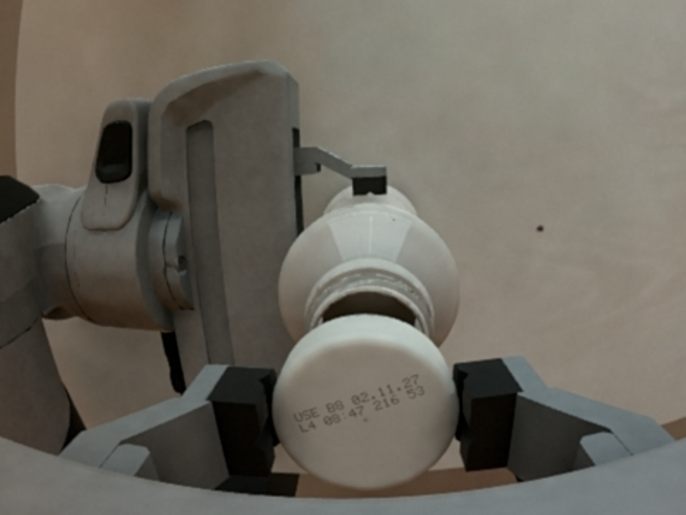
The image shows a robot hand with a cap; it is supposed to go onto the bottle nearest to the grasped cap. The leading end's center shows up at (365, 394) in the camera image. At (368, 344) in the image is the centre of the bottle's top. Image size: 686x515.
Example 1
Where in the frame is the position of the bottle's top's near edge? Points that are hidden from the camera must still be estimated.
(369, 286)
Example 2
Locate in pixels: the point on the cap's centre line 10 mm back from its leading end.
(365, 415)
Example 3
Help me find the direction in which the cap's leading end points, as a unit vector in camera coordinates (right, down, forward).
[-0.02, 0.00, 1.00]
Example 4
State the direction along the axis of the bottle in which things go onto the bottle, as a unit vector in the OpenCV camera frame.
[-0.02, -0.10, 1.00]
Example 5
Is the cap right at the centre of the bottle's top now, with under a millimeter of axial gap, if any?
No
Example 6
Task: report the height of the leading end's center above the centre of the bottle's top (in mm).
23.3 mm
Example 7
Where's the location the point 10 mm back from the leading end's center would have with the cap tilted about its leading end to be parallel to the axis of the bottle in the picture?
(365, 419)
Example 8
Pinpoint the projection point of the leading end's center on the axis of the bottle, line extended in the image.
(368, 387)
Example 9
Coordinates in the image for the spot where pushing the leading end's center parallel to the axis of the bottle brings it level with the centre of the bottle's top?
(366, 350)
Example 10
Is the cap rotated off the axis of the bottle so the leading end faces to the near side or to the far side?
Far side
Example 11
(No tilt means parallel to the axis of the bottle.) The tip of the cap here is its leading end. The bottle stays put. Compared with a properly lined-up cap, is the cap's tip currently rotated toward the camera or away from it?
The tip is rotated 6° away from the camera.
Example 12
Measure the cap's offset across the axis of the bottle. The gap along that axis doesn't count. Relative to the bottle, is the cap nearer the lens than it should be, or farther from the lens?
Farther
